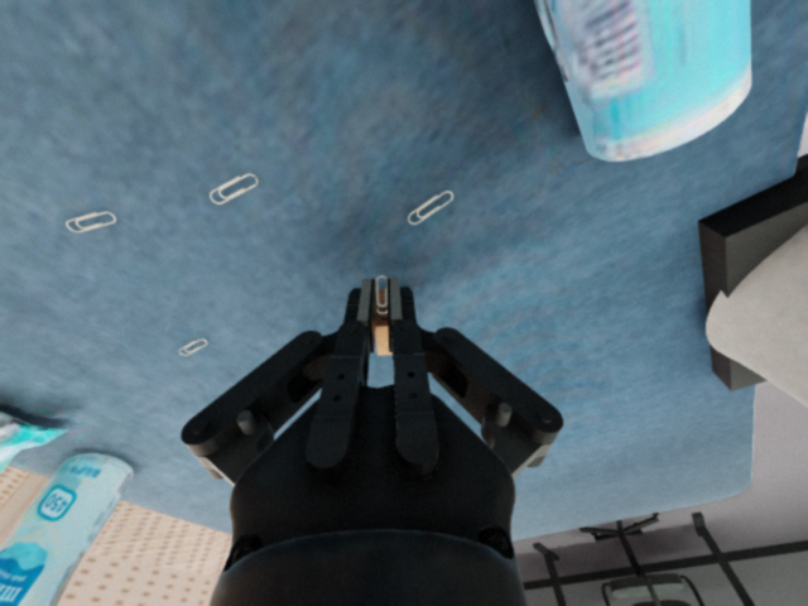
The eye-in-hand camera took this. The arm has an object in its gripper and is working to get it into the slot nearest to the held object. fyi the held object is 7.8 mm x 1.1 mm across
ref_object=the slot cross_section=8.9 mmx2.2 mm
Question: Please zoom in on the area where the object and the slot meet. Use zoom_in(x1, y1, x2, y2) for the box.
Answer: zoom_in(310, 220, 440, 350)
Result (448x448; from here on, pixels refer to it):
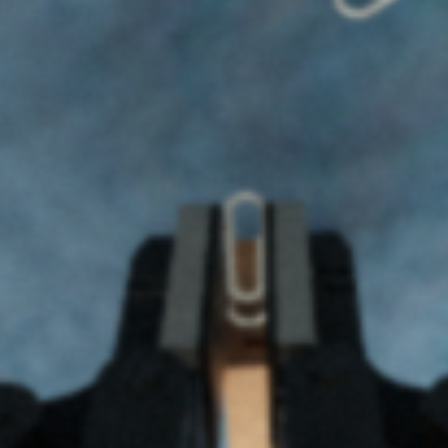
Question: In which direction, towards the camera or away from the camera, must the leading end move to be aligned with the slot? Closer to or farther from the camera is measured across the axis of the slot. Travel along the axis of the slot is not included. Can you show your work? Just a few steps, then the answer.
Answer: Leading end at (249, 324), slot at (268, 342)
Gap along the axis ≈ 0.2 mm
Pushed straight in, it lands at (249, 325)
Its miss has a component of 17.6 px away from the camera
Scale that way ≈ 3.84 px/mm
Offset = 17.6 / 3.84 = 4.6 mm
Answer: Towards
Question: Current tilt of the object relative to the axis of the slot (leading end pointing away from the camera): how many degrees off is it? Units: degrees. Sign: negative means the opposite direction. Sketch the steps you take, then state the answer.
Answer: If it were straight, the object would be seen about 49° from end-on
It's seen about 47° from end-on
Its tail end leans 49 - 47 = 2° towards the camera, so its leading end points away from the camera
Answer: 2
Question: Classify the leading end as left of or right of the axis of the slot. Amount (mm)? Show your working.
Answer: Leading end at (249, 324), slot at (268, 342)
Gap along the axis ≈ 0.2 mm
Pushed straight in, it lands at (249, 325)
Its miss has a component of 17.1 px left
Scale that way ≈ 5.75 px/mm
Offset = 17.1 / 5.75 = 3.0 mm
Answer: Left, 3.0 mm
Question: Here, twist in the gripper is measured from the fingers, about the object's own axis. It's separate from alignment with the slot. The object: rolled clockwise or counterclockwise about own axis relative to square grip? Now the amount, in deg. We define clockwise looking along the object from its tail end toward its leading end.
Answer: Unclear from this view: probably between 4° clockwise and 30° counterclockwise. I'd look again from closer, or from another side.
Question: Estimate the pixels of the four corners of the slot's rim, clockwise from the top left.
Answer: (242, 338), (293, 336), (293, 345), (242, 347)
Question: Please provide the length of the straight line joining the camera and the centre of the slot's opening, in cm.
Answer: 19.2 cm
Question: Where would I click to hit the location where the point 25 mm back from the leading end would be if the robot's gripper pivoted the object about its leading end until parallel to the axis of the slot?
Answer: (241, 208)
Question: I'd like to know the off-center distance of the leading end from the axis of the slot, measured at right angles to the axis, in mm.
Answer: 5.5 mm
